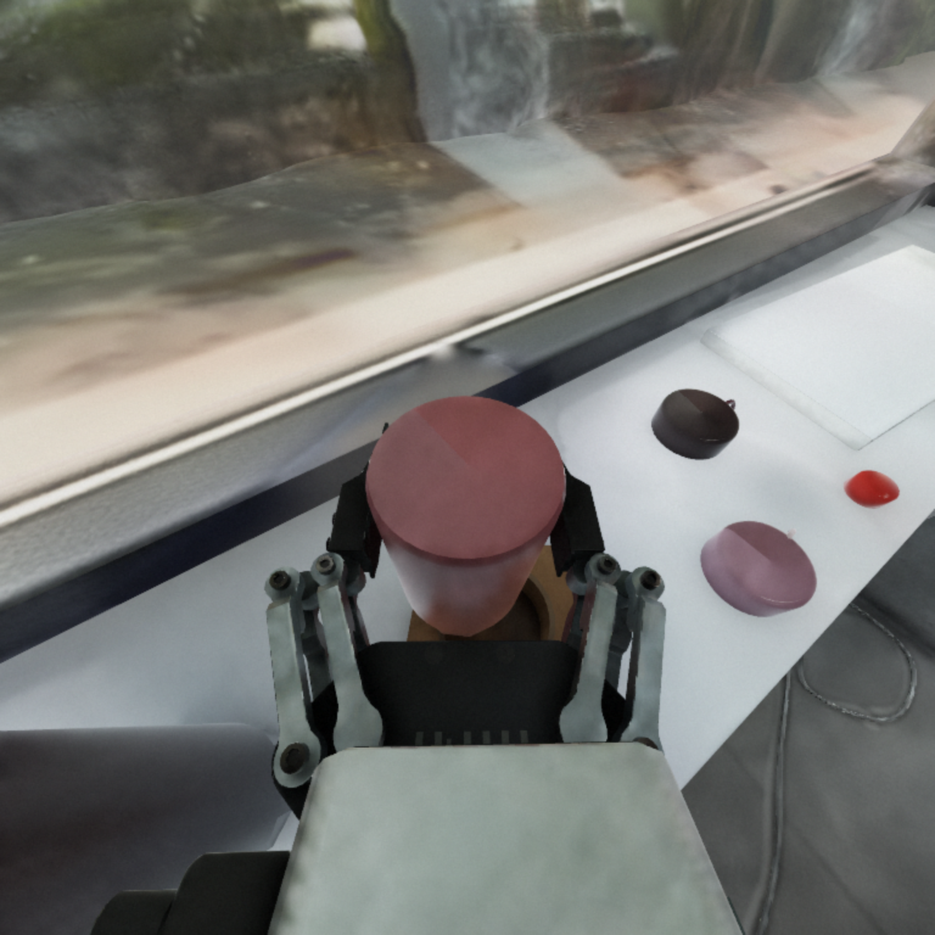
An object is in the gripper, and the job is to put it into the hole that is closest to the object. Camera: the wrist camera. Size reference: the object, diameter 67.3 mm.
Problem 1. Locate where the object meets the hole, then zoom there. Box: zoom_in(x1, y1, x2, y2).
zoom_in(270, 360, 640, 730)
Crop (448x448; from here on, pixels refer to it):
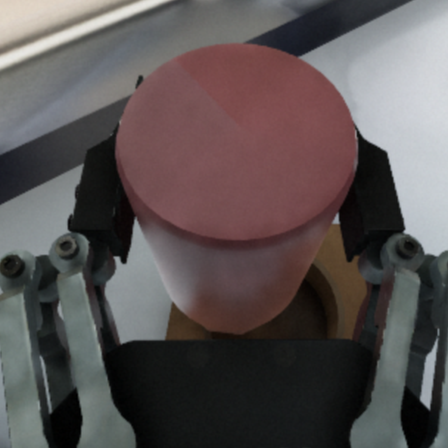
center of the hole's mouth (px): (272, 310)
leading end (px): (231, 271)
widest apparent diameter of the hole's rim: 138 px
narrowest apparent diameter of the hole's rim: 129 px
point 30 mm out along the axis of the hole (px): (277, 296)
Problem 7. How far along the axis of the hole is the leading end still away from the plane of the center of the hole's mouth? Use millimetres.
Can't tell exactly when looking along the axis: about 0 to 26 mm. A look from the side would help.
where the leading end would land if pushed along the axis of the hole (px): (231, 278)
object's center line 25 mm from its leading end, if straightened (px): (231, 255)
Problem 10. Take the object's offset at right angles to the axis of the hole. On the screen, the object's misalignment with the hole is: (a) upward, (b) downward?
(a) upward
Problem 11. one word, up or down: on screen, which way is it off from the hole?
up
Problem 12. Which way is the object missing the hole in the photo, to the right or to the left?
It's missing it to the left.
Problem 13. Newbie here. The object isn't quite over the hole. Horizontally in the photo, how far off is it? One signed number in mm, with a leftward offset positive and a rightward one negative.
+21.6 mm
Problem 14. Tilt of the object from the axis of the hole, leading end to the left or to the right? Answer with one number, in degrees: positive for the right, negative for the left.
-1
